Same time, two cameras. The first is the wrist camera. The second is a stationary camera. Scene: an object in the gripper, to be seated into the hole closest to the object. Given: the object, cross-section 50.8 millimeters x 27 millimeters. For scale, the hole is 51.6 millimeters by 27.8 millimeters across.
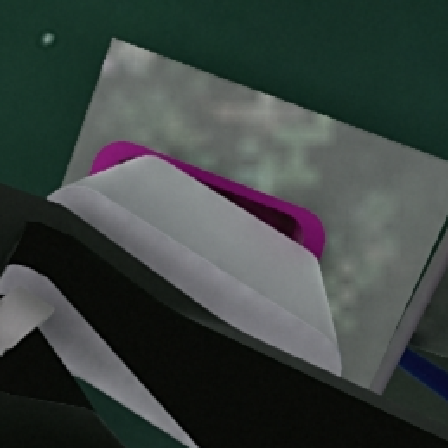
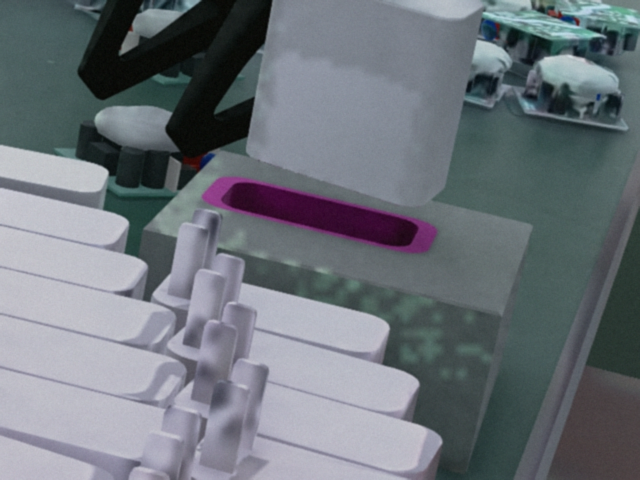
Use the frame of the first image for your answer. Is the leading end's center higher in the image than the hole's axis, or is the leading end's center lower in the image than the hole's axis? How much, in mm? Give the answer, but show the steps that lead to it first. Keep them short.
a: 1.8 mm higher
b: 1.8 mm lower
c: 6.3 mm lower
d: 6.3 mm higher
Leading end at (203, 252), hole at (194, 236)
Gap along the axis ≈ 13.6 mm
Pushed straight in, it lands at (208, 244)
Its miss has a component of 7.2 px down in the image
Scale that way ≈ 3.92 px/mm
Offset = 7.2 / 3.92 = 1.8 mm
Answer: b
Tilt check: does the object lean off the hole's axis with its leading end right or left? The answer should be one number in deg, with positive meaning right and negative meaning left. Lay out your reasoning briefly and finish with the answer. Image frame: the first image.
Leading end at (203, 252)
50 mm back along its center line: (163, 333)
If it were straight, that would be at (171, 306)
The difference has a component of 8.8 px left
At about 6.64 px/mm, that's 8.8 / 6.64 = 1.3 mm
Its rear end leans asin(1.3 / 50) = 1° that way, so its leading end points right
Answer: 1
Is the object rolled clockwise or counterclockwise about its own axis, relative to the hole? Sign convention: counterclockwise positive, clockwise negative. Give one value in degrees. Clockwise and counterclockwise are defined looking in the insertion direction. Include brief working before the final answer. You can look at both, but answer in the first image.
Across its leading end, its midline runs from (110, 194) to (298, 312)
Matched to the hole, that would run from (101, 212) to (308, 294)
So it's rolled about 11° clockwise
Answer: -11
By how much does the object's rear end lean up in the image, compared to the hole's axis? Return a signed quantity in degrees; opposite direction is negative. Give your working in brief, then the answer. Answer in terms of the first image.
Leading end at (203, 252)
50 mm back along its center line: (163, 333)
If it were straight, that would be at (171, 306)
The difference has a component of 27.7 px down in the image
At about 6.52 px/mm, that's 27.7 / 6.52 = 4.2 mm
Its rear end leans asin(4.2 / 50) = 5° that way, so its leading end points up in the image
Answer: -5
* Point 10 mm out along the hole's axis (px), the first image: (189, 242)
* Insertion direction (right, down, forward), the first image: [0.14, -0.11, 0.98]
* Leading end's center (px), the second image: (345, 169)
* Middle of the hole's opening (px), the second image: (320, 213)
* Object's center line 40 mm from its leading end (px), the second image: (373, 25)
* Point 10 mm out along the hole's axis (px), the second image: (327, 178)
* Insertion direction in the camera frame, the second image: [-0.19, 0.94, 0.29]
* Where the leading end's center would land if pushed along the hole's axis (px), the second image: (335, 217)
